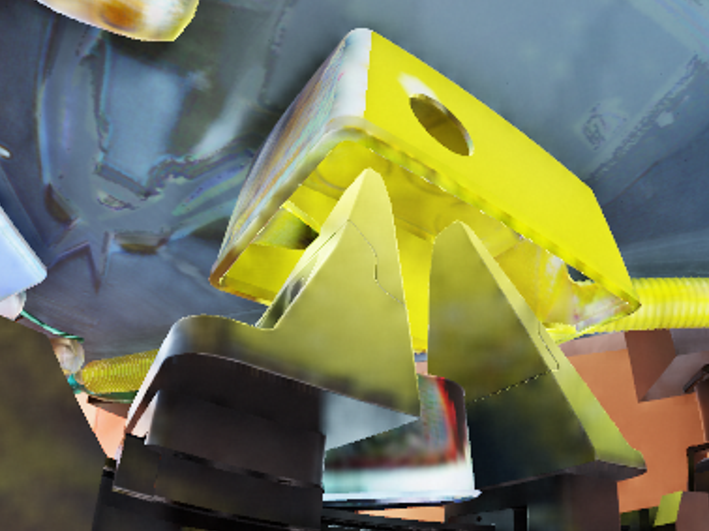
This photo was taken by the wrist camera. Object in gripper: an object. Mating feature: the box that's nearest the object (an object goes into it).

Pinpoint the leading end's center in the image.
[377, 403]

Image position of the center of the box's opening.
[446, 297]

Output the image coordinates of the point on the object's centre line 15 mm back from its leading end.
[380, 470]

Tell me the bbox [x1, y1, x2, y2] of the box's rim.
[217, 133, 634, 368]

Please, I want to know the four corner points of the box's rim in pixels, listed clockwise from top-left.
[337, 133], [634, 307], [490, 368], [217, 284]

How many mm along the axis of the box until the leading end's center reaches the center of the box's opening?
31.8 mm

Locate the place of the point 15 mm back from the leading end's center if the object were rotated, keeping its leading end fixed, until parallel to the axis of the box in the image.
[376, 471]

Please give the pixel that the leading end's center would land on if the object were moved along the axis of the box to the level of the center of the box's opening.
[378, 278]

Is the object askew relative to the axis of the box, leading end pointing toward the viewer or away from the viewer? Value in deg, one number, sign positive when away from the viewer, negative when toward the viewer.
0.6

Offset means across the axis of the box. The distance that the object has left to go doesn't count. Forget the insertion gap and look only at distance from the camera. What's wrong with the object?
Too close to the camera.

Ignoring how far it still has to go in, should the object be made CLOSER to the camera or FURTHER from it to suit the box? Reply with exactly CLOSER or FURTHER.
FURTHER

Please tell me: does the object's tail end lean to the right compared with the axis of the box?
Yes

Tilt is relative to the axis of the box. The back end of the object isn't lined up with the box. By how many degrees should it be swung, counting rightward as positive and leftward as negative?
-3.2°

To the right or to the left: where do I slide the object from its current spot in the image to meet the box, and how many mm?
To the right, 17.2 mm

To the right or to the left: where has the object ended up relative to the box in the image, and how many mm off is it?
To the left, 17.2 mm
